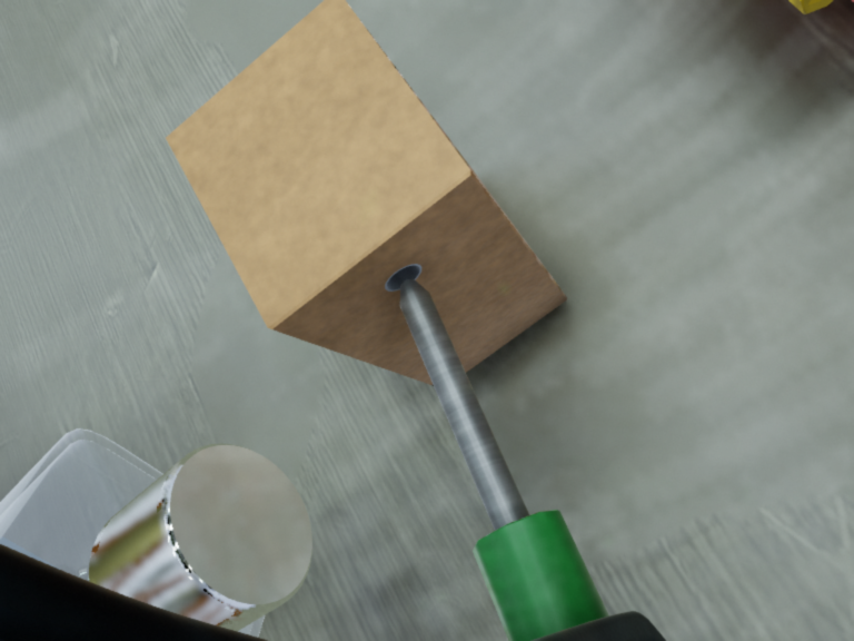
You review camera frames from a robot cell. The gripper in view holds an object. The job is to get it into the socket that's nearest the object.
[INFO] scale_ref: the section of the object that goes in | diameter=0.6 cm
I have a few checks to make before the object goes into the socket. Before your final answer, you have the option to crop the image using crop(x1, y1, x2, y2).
crop(320, 240, 520, 440)
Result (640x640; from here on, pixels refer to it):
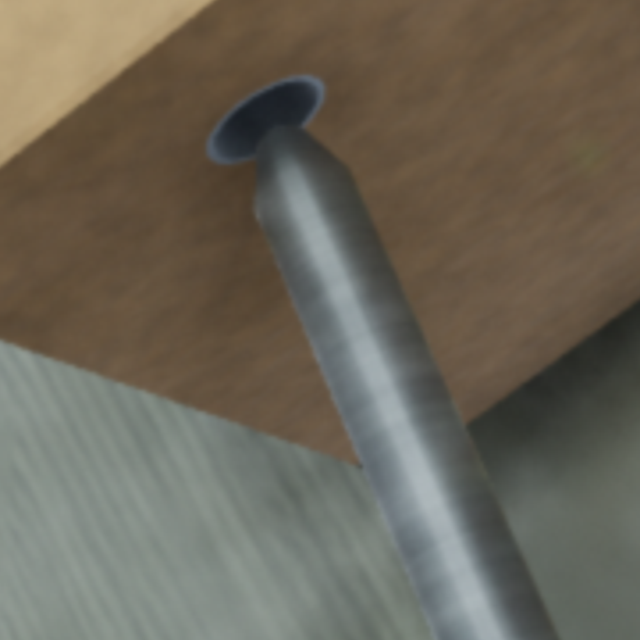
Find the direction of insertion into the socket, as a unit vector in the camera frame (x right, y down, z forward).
[-0.50, -0.78, 0.36]
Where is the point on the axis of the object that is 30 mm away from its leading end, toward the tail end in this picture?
(478, 596)
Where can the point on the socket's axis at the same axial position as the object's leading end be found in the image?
(276, 135)
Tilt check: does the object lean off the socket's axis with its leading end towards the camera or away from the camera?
away
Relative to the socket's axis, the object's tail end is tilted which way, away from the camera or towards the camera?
towards
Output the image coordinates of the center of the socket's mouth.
(266, 120)
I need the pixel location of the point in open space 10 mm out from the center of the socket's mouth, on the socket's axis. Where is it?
(353, 256)
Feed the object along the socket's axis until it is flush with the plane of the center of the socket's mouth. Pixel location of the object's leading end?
(269, 120)
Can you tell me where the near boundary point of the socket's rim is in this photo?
(252, 98)
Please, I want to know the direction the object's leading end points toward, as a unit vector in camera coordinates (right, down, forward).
[-0.36, -0.82, 0.44]
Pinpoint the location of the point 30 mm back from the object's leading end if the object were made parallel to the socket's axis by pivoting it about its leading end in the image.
(556, 569)
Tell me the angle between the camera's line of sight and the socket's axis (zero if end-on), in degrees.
64.9°
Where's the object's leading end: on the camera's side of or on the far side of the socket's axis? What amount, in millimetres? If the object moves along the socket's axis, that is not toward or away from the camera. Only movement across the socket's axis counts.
far side, 0.3 mm
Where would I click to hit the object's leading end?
(279, 136)
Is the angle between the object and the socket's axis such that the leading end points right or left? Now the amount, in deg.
right, 8.0°
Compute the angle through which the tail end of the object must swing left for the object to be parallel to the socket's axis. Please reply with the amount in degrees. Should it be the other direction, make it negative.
-8.0
